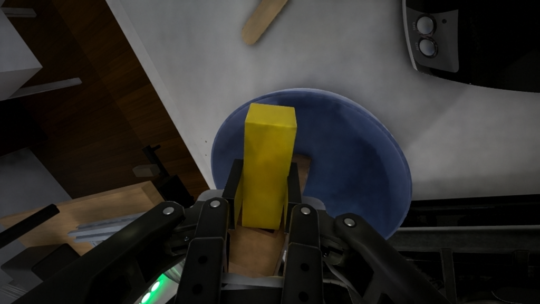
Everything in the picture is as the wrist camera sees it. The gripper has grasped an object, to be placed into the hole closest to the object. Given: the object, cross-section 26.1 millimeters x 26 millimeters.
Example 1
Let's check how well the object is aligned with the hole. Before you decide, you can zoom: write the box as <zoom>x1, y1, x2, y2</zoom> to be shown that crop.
<zoom>180, 60, 370, 250</zoom>
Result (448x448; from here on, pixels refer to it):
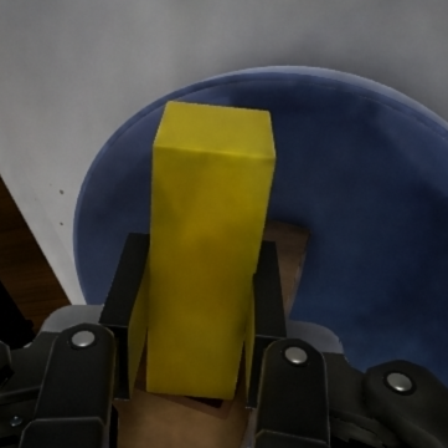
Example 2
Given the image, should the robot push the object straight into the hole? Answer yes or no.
No. Twist the object 17 degrees clockwise, as seen from its back end. Move the object 2 mm farther from the camera. Then guide it straight in.
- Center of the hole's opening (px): (192, 360)
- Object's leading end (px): (192, 362)
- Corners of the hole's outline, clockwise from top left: (169, 320), (245, 344), (219, 409), (133, 378)
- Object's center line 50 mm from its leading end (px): (205, 233)
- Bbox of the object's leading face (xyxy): [145, 328, 233, 401]
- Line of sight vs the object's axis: 40 degrees
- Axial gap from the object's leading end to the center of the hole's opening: 1 mm
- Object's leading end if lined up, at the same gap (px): (192, 357)
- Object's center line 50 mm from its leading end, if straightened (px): (206, 230)
